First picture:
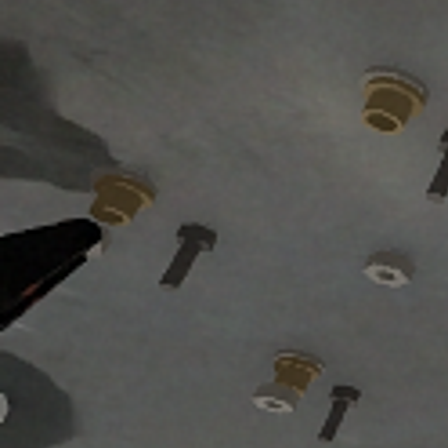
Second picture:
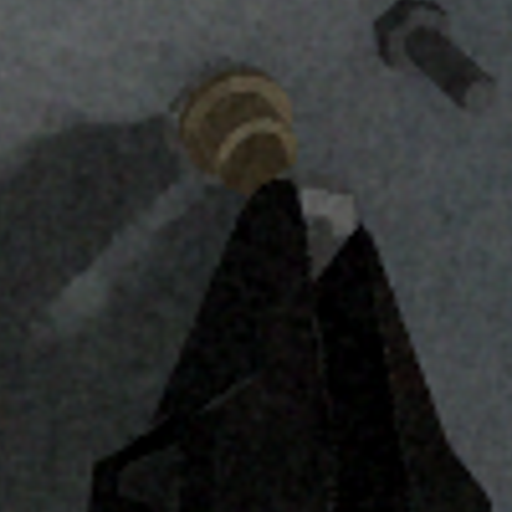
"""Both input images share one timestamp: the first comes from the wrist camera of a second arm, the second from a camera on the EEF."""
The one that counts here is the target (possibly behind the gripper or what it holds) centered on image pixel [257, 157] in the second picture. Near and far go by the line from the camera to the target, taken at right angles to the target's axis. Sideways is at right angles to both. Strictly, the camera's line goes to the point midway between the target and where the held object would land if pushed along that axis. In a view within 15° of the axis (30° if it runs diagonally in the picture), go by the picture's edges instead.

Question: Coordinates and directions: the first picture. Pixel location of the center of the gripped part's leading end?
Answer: [86, 230]
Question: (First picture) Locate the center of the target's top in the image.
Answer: [109, 216]
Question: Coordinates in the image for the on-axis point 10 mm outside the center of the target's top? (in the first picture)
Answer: [90, 246]
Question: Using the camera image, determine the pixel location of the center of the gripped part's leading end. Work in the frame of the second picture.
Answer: [296, 213]
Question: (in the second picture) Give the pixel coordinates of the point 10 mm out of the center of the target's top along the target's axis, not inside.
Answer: [288, 204]
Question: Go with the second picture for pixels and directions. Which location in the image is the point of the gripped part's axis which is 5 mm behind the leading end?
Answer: [310, 235]
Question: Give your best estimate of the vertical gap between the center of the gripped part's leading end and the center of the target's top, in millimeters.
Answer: 2.8
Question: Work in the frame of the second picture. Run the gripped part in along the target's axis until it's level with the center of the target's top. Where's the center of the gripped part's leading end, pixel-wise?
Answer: [287, 200]
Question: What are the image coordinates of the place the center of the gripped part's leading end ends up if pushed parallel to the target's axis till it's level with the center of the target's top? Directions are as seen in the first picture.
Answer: [91, 222]
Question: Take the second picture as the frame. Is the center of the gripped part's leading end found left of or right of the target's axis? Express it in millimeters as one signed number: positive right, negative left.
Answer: 0.2
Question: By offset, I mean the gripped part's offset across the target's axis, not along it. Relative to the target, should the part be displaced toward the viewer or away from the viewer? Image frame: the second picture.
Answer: Toward the viewer
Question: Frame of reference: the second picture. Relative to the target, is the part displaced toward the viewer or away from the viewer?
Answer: Away from the viewer
